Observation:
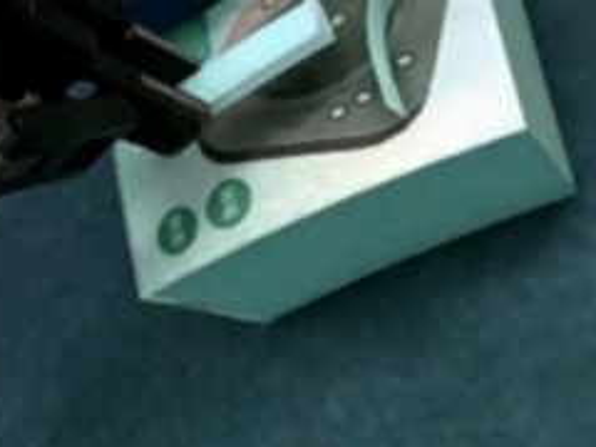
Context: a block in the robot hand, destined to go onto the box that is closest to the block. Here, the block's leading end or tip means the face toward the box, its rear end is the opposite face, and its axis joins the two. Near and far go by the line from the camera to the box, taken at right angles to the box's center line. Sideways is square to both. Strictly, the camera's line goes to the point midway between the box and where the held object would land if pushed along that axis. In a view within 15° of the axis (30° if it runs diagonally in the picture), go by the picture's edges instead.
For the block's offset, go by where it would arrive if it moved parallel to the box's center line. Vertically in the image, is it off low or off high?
Low

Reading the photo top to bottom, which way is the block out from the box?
Toward the bottom

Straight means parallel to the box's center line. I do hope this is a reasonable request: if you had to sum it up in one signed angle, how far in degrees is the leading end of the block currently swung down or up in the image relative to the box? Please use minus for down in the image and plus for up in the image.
-7°

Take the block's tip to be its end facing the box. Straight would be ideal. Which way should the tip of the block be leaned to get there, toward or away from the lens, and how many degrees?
Away from the lens, 11°

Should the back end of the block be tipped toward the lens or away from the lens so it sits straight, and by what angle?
Toward the lens, 11°

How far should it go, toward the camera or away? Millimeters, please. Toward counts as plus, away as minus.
+5.2 mm

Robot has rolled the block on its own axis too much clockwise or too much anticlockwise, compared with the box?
anticlockwise
